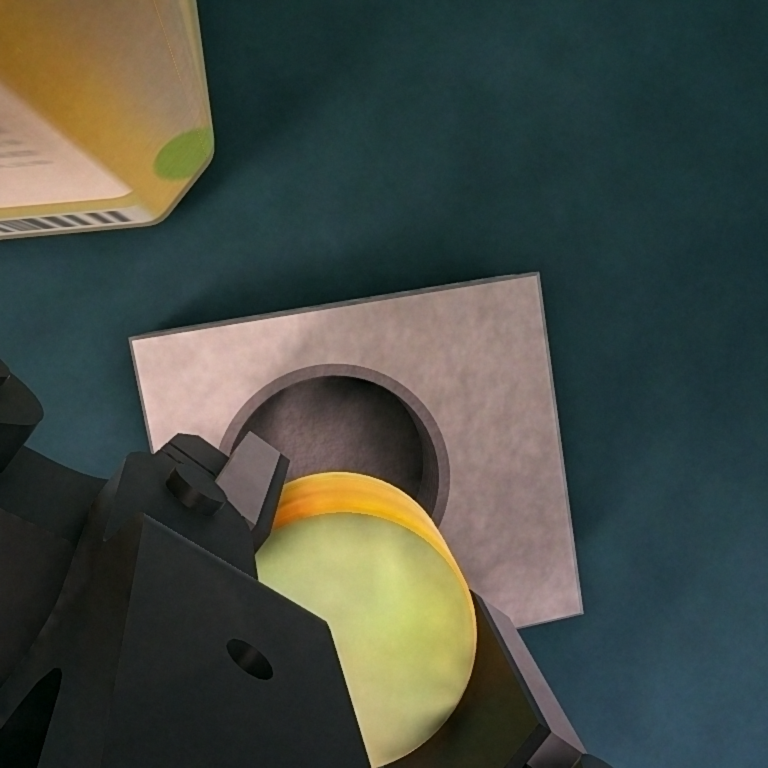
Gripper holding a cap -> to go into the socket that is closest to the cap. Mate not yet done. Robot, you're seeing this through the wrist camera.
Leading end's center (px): [336, 585]
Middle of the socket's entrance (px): [334, 482]
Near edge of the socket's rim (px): [300, 381]
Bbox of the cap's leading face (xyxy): [219, 471, 450, 696]
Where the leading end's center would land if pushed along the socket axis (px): [324, 541]
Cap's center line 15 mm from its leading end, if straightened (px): [348, 629]
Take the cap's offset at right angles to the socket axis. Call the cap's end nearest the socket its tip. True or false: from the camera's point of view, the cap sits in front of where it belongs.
False
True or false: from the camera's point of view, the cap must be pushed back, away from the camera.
False
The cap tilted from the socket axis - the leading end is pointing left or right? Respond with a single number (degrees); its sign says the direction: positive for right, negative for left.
4
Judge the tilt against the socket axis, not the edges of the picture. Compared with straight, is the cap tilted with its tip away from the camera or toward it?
It's tilted with its tip away from the camera.
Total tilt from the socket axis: 4 deg
